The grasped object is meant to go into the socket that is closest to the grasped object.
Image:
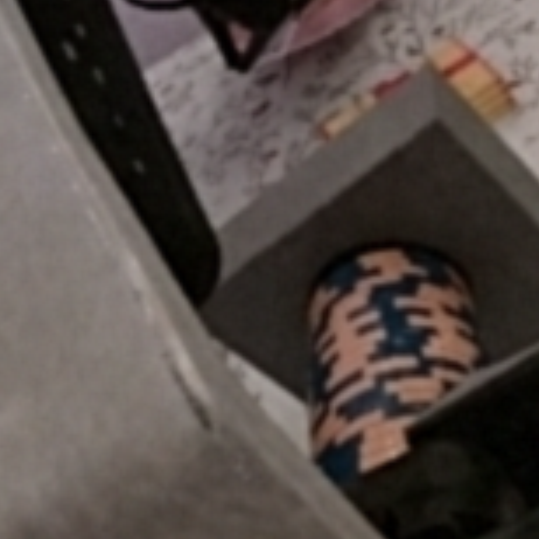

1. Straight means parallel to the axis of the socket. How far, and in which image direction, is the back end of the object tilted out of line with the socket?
4.3° to the right

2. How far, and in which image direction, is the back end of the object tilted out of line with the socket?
4.3° to the right

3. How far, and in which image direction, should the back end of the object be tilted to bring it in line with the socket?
4.3° to the left

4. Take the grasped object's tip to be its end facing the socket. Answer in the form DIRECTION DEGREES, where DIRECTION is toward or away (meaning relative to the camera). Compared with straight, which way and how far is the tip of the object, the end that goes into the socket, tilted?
away 9.0
